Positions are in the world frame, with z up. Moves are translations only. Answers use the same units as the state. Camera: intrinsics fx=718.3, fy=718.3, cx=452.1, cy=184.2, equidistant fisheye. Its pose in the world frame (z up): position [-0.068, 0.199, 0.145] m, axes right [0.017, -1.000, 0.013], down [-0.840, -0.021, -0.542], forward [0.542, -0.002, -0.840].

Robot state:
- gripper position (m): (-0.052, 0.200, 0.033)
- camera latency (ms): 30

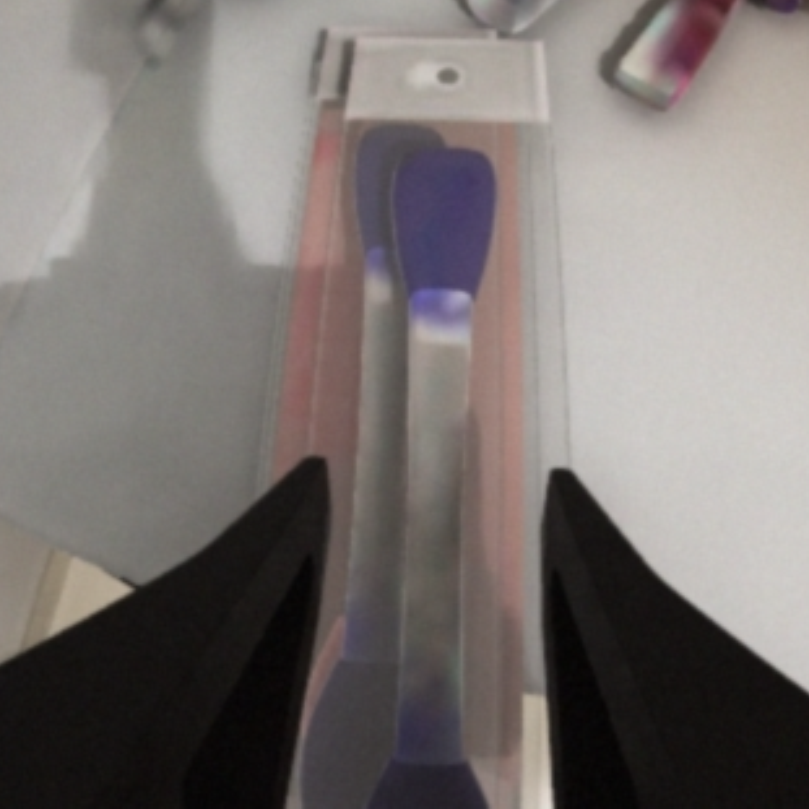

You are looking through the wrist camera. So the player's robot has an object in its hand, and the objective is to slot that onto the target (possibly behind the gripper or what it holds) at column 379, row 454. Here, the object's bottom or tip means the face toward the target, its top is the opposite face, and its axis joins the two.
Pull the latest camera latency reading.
30 ms
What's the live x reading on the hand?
-0.052
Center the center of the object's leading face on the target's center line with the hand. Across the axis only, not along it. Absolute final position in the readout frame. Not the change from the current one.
(-0.051, 0.210, 0.033)
